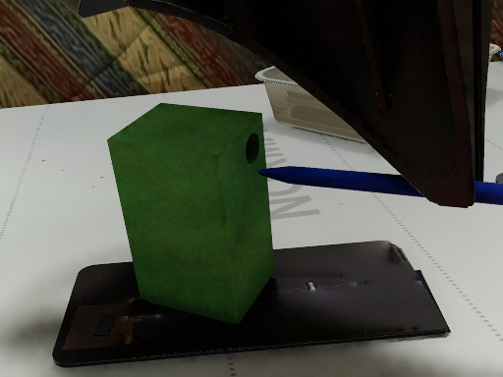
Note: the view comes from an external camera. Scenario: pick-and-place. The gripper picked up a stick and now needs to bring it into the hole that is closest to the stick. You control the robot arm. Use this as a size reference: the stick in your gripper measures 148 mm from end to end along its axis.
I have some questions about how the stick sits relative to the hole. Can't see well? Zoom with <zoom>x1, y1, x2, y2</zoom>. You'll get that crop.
<zoom>190, 100, 350, 260</zoom>
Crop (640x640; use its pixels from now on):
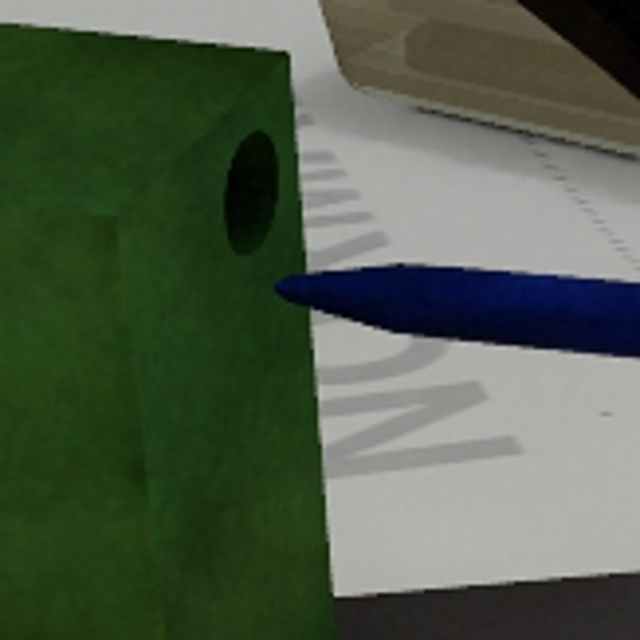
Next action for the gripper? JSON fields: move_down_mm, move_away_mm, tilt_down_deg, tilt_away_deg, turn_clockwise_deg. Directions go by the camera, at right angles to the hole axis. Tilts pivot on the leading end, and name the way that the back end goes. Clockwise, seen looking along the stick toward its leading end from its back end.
{"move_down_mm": -8.0, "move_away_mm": 0.6, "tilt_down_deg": 3, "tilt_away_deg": 9, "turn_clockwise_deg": 0}
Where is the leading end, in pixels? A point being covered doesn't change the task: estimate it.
[277, 287]
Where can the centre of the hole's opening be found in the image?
[252, 193]
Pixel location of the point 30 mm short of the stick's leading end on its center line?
[581, 314]
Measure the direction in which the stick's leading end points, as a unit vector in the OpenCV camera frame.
[-0.83, -0.09, 0.54]
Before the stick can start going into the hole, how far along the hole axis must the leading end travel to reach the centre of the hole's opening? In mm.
4.0 mm
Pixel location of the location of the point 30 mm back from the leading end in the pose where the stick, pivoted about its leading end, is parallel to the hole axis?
[599, 333]
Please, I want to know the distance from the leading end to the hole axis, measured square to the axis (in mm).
8.1 mm
